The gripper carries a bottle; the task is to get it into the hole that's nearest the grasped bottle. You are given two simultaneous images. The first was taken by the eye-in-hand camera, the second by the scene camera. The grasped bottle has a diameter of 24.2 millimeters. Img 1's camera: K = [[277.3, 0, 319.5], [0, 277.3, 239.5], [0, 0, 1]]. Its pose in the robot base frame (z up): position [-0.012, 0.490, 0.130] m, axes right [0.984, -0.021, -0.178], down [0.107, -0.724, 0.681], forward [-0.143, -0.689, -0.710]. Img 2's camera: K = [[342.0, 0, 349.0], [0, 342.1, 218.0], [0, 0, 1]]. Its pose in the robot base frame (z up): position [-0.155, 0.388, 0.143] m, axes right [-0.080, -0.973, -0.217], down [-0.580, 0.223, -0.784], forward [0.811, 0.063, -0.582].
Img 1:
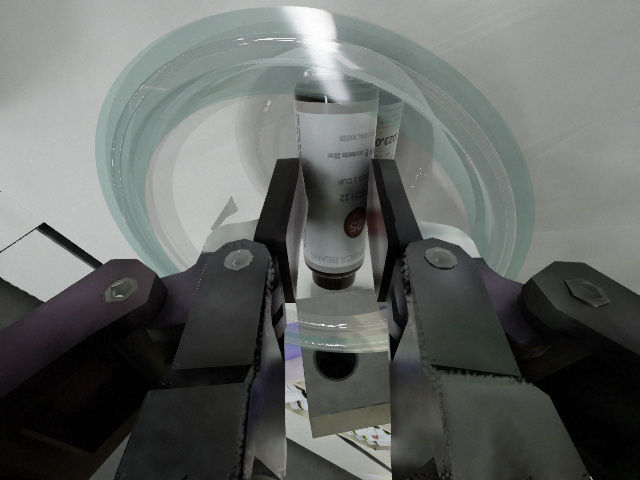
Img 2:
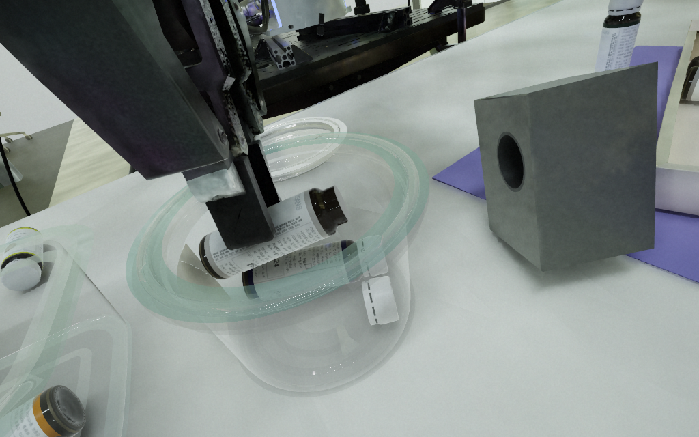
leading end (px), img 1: (333, 275)
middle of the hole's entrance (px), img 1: (335, 357)
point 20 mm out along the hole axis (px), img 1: (336, 342)
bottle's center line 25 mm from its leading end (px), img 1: (334, 222)
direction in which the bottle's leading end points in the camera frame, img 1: [0.02, 0.84, 0.54]
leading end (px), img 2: (342, 203)
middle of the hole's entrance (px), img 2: (509, 162)
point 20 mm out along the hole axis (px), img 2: (466, 172)
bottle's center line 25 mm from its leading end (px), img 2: (294, 223)
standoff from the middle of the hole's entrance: 79.0 mm
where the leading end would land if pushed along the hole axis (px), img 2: (512, 163)
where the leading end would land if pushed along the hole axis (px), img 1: (332, 357)
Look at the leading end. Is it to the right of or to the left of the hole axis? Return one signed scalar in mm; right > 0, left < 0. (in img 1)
-2.2
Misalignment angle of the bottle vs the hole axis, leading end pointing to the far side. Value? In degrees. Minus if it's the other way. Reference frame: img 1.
-11
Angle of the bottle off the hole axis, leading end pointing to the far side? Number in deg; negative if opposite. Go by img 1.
-11
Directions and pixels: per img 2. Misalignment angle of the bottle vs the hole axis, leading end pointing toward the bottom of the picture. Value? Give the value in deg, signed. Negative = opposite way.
-10
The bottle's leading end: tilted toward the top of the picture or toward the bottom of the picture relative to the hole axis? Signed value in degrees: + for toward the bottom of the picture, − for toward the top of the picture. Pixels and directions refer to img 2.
-10
